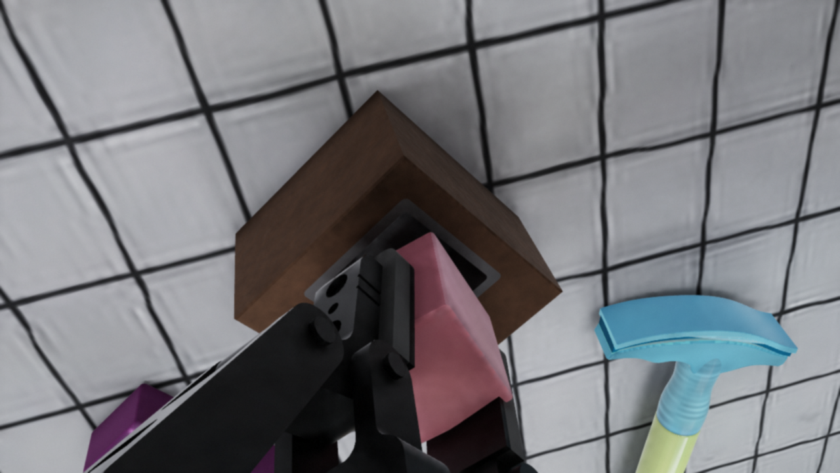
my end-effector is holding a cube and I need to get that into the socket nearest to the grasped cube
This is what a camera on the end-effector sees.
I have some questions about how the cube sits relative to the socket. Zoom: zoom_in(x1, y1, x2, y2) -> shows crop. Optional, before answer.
zoom_in(210, 120, 550, 460)
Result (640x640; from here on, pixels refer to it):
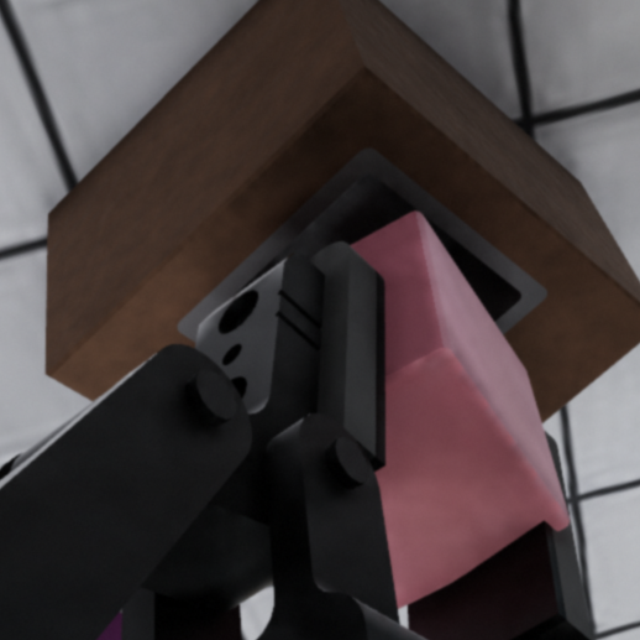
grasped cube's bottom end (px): (377, 343)
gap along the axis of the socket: 5.0 mm
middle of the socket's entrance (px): (367, 310)
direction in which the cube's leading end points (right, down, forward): [-0.09, -0.49, 0.87]

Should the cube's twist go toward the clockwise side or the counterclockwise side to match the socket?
counterclockwise

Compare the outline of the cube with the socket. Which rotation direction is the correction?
Counterclockwise
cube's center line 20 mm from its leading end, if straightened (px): (406, 440)

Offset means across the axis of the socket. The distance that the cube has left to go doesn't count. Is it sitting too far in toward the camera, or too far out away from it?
Too far out away from it

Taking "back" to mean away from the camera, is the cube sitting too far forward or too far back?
too far back

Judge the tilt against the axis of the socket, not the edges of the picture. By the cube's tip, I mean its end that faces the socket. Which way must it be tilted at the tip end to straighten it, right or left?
left

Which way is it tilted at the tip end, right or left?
right

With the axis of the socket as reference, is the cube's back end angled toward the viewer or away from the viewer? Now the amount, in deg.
toward, 6°
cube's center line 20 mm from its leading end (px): (389, 433)
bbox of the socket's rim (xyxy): [202, 170, 524, 432]
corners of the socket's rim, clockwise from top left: (202, 325), (367, 170), (524, 295), (366, 432)

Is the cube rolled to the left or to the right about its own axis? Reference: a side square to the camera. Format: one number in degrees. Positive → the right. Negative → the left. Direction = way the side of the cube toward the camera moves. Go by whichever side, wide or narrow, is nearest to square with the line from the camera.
-24

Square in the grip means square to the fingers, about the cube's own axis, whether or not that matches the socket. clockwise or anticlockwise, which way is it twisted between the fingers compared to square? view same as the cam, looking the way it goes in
clockwise
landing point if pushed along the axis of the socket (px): (370, 322)
